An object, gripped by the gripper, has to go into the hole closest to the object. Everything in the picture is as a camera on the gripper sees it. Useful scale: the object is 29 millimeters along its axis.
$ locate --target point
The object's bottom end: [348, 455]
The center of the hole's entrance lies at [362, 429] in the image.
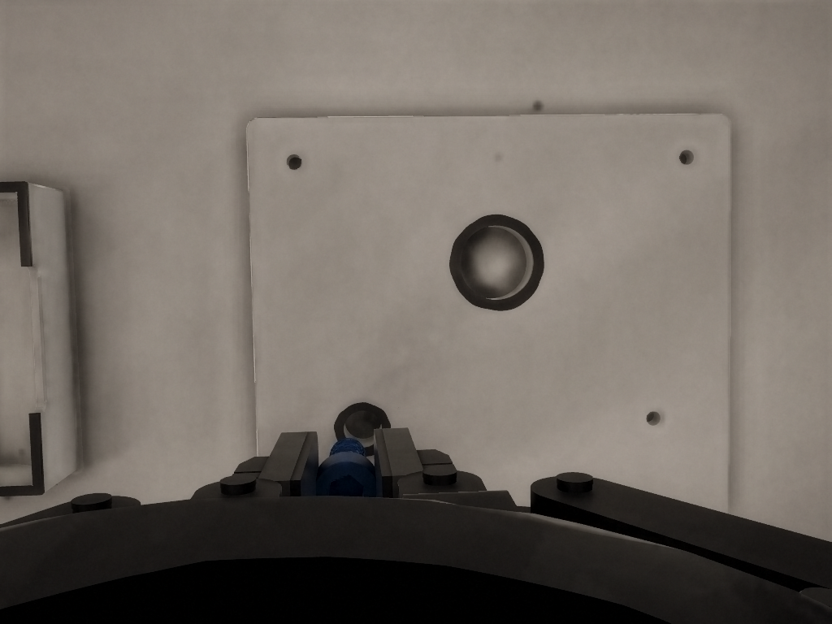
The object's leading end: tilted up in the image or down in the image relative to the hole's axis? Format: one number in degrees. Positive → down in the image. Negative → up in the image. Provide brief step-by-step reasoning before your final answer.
Leading end at [348, 455]
20 mm back along its center line: [347, 481]
If it were straight, that would be at [345, 480]
The difference has a component of 0.9 px down in the image
At about 4.94 px/mm, that's 0.9 / 4.94 = 0.2 mm
Its tail end leans asin(0.2 / 20) = 1° that way, so its leading end points up in the image
=> -1

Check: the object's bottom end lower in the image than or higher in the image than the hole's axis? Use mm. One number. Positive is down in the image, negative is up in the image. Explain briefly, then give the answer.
Leading end at [348, 455], hole at [362, 429]
Gap along the axis ≈ 4.9 mm
Pushed straight in, it lands at [348, 450]
Its miss has a component of 20.7 px down in the image
Scale that way ≈ 4.28 px/mm
Offset = 20.7 / 4.28 = 4.8 mm
=> +4.8
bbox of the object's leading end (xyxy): [329, 437, 366, 473]
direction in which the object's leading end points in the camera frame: [-0.08, -0.07, 0.99]
